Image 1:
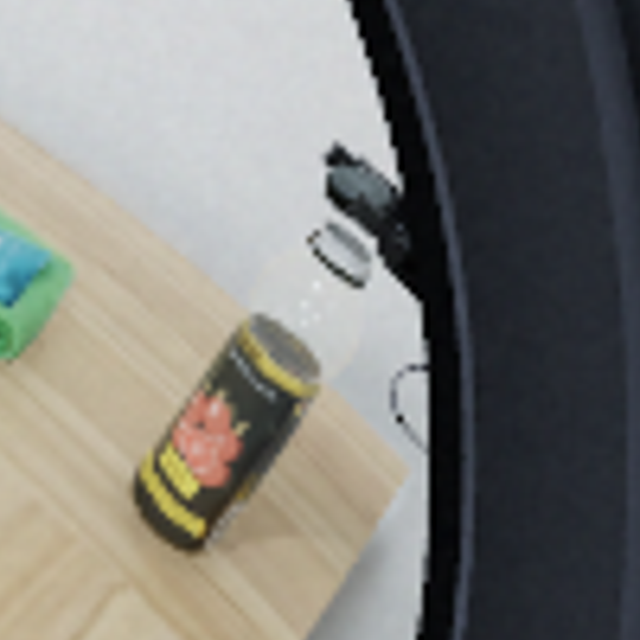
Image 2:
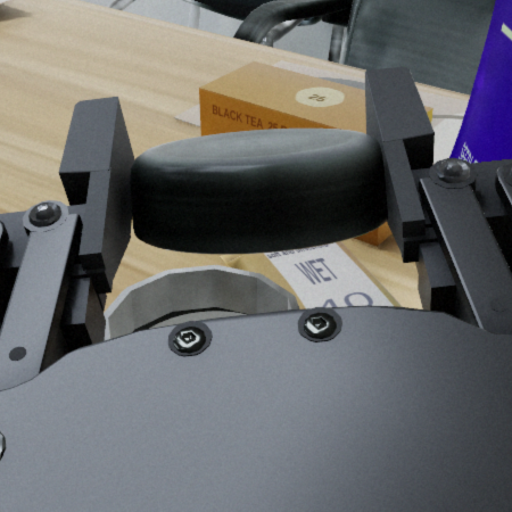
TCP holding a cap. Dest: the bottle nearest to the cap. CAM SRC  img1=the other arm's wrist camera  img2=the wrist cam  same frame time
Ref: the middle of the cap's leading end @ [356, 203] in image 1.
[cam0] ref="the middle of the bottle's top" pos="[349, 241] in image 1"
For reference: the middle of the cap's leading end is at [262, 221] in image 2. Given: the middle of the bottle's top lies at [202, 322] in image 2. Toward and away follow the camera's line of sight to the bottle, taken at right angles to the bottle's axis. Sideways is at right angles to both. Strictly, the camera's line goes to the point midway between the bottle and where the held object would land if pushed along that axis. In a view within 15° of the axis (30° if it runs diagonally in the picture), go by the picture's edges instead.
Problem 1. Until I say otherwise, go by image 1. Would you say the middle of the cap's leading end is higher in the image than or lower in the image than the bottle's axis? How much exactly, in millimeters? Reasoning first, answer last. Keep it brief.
Lower end at [356, 203], bottle at [349, 241]
Gap along the axis ≈ 18.9 mm
Pushed straight on, it lands at [341, 230]
Its miss has a component of 12.7 px toward the top of the picture
Scale that way ≈ 1.8 px/mm
Offset = 12.7 / 1.8 = 7.1 mm
Answer: higher, 7.1 mm
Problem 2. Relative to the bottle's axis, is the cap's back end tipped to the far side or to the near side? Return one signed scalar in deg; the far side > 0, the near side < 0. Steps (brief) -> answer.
If it were straight, the cap would be seen about 75° from end-on
It's seen about 63° from end-on
Its back end leans 75 - 63 = 12° to the near side, so its lower end points to the far side
Answer: -12
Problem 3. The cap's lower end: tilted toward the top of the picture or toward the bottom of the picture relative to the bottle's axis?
down
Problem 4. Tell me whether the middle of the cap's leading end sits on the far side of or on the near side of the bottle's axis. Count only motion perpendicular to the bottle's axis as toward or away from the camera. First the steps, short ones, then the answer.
Image 1: lower end at [356, 203], bottle at [349, 241]
Image 2: lower end at [262, 221], bottle at [202, 322]
Let g be the gap along the axis, d the offset away from image 1's camera, and s the offset downward in image 1
s ≈ -7.1 mm
In image 1 it looks 20.4 mm out along the axis: 0.96 g + 0.29 d = 20.4
In image 2 it looks 10.5 mm across the axis (right is positive): 0.81 d - 0.58 s = 10.5
Solving: g = 18.9 mm, d = 7.9 mm
Answer: far side
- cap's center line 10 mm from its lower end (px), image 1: [359, 188]
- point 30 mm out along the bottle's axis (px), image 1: [373, 198]
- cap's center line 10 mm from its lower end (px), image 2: [257, 160]
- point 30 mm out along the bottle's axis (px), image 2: [194, 166]
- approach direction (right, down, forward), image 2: [0.00, 0.85, 0.53]
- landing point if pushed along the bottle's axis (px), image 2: [262, 314]
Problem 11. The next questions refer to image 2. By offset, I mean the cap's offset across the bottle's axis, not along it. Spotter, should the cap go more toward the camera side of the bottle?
Yes
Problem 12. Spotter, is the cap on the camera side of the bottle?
No
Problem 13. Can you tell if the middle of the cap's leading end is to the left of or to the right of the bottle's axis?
right
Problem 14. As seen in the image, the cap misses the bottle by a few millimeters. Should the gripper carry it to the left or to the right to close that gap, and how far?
To the left, 10.4 mm
